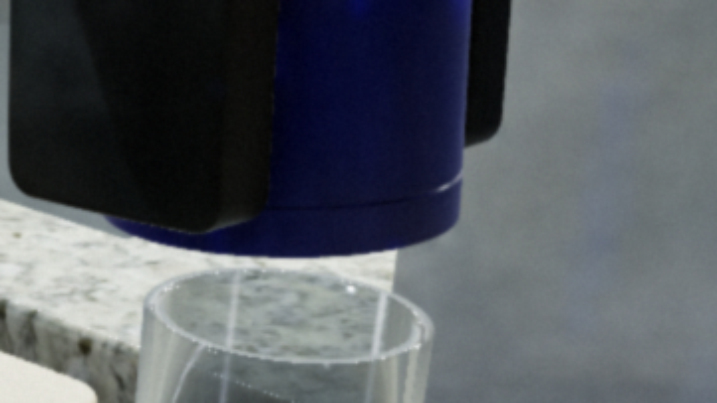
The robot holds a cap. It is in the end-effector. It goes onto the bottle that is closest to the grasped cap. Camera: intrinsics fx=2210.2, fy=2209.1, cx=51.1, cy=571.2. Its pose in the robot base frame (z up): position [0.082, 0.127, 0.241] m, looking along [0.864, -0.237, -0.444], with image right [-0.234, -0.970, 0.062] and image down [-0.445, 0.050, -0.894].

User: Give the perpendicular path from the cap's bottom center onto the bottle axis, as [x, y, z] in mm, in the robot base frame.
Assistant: [-1.3, -1.5, 0.0]

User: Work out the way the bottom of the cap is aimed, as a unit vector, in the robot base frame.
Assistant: [-0.06, -0.05, -1.00]

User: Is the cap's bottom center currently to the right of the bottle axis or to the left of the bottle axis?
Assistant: Left

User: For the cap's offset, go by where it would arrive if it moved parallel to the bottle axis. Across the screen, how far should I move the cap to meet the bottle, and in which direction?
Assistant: 2 mm to the right

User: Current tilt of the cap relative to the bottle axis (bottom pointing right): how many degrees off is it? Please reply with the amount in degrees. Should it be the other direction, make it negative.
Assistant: 4

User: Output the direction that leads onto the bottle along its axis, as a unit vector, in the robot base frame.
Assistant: [0.00, 0.00, -1.00]

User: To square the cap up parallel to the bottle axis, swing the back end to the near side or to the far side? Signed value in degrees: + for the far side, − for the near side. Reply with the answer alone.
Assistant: -2

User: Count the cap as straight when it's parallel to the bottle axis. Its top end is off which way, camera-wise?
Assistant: Away from the camera.

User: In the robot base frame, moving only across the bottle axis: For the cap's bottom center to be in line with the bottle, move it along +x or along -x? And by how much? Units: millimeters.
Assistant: -x, 1 mm

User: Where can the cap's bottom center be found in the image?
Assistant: (278, 211)

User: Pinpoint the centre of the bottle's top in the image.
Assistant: (288, 314)

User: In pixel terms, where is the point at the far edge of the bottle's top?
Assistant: (292, 268)

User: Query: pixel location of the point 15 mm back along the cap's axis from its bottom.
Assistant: (284, 33)

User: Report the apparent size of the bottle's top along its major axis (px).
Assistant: 292 px

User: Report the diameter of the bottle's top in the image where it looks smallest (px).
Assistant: 96 px

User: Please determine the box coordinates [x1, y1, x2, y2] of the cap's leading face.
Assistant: [99, 170, 459, 259]

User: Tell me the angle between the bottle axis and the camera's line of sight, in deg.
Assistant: 71°

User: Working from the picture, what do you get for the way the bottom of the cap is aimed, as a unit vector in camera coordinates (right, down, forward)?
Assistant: [0.00, 0.92, 0.40]

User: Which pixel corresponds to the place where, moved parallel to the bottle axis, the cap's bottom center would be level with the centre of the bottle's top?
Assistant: (267, 309)

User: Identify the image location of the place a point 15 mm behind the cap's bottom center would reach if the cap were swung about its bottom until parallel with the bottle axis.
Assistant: (297, 35)
